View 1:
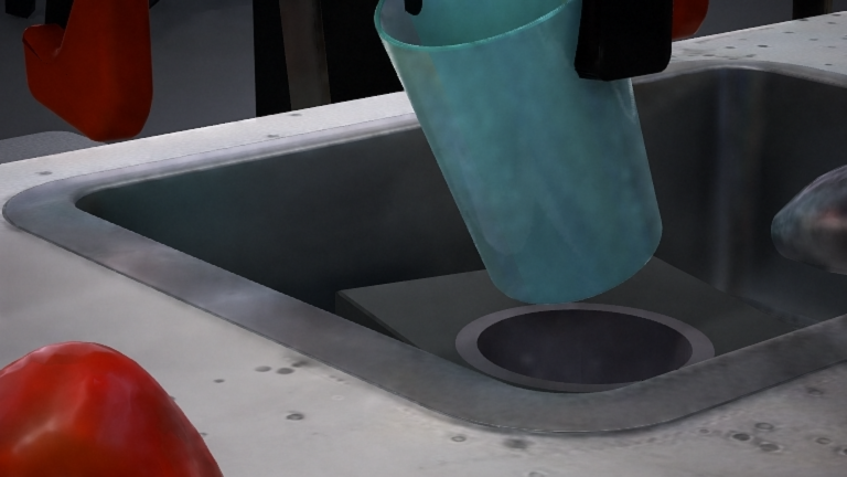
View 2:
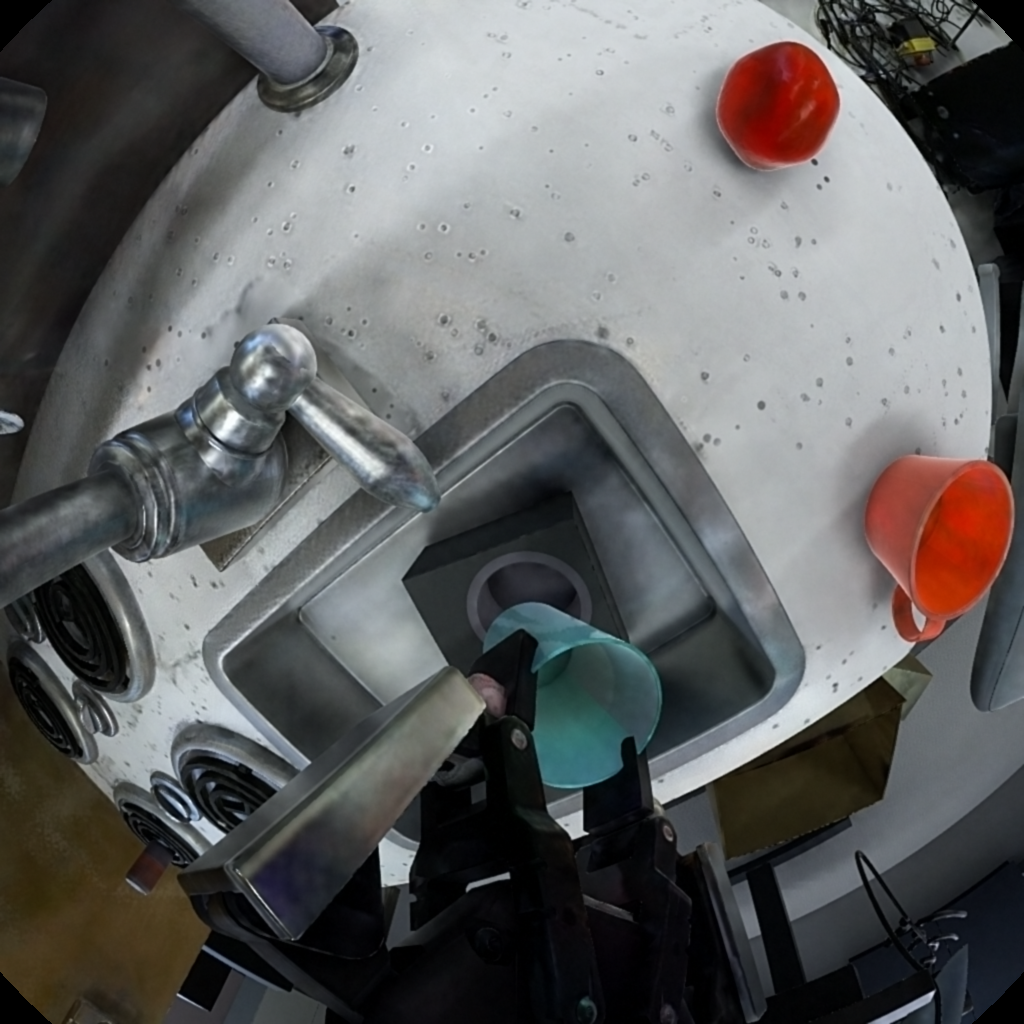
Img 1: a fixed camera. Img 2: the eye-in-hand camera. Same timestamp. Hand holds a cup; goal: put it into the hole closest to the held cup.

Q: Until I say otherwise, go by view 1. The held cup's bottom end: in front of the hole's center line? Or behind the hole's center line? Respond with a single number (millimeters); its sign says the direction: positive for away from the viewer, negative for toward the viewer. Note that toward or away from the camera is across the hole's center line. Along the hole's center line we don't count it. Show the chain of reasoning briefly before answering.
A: View 1: leading end at (576, 250), hole at (584, 344)
View 2: leading end at (528, 647), hole at (528, 610)
Let g be the gap along the axis, d the offset away from view 1's camera, and s the offset to the right in view 1
s ≈ -2.4 mm
In view 1 it looks 20.0 mm out along the axis: 0.94 g + 0.34 d = 20.0
In view 2 it looks 15.1 mm out along the axis: 0.5 g + 0.87 d - 0.01 s = 15.1
Solving: g = 18.9 mm, d = 6.4 mm
Answer: 6.4

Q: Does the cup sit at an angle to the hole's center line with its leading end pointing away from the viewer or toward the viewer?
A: Away

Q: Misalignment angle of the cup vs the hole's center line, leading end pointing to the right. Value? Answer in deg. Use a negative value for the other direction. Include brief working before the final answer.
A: Leading end at (576, 250)
50 mm back along its center line: (507, 52)
If it were straight, that would be at (582, 18)
The difference has a component of 72.9 px to the left
At about 4.93 px/mm, that's 72.9 / 4.93 = 14.8 mm
Its rear end leans asin(14.8 / 50) = 17° that way, so its leading end points to the right
Answer: 17

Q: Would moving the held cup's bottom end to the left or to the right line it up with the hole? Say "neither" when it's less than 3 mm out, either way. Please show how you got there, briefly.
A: Leading end at (576, 250), hole at (584, 344)
Gap along the axis ≈ 18.8 mm
Pushed straight in, it lands at (573, 334)
Its miss has a component of 11.1 px to the left
Scale that way ≈ 4.69 px/mm
Offset = 11.1 / 4.69 = 2.4 mm
Answer: neither

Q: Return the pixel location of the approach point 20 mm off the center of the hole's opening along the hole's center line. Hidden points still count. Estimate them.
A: (587, 255)

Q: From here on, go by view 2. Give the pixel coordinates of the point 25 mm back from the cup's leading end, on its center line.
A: (547, 668)

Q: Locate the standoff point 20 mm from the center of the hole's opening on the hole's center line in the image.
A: (525, 634)

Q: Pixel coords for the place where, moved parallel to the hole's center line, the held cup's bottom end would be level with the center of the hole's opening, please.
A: (531, 623)

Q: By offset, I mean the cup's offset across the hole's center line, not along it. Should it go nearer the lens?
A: Yes

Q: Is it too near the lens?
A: No
